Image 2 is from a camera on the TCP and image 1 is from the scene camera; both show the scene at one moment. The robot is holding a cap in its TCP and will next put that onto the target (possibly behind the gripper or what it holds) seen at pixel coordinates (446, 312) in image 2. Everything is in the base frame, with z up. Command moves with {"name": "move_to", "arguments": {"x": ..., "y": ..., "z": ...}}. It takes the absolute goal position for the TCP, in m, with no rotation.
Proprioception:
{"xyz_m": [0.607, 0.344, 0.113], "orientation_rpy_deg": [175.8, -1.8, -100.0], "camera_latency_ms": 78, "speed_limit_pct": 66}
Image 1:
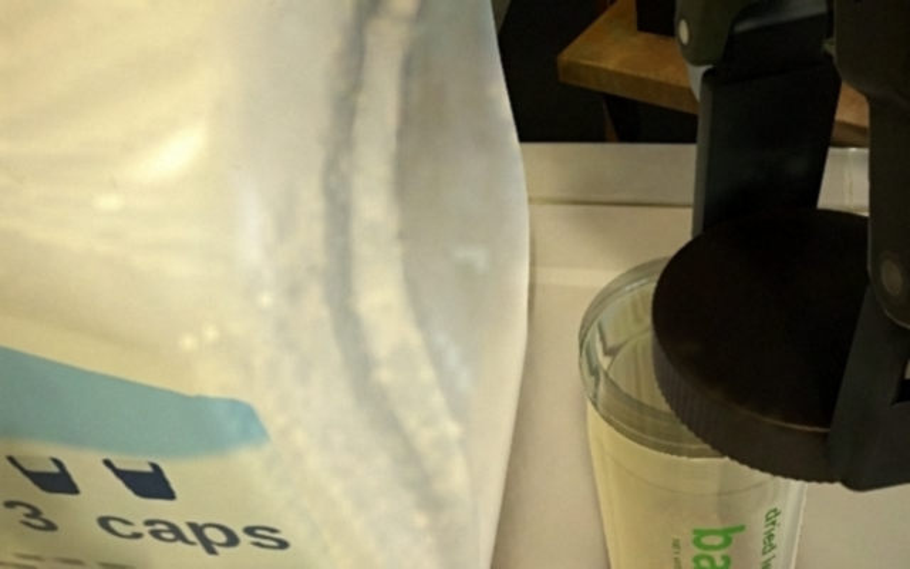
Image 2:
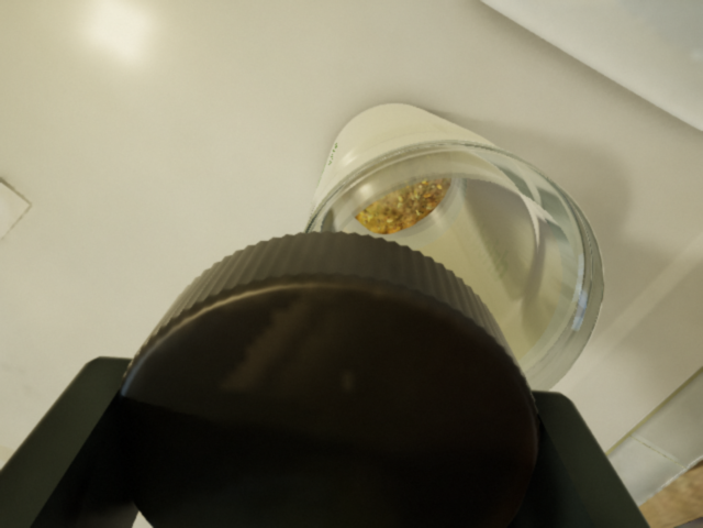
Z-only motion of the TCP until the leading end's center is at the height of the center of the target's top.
{"name": "move_to", "arguments": {"x": 0.607, "y": 0.344, "z": 0.108}}
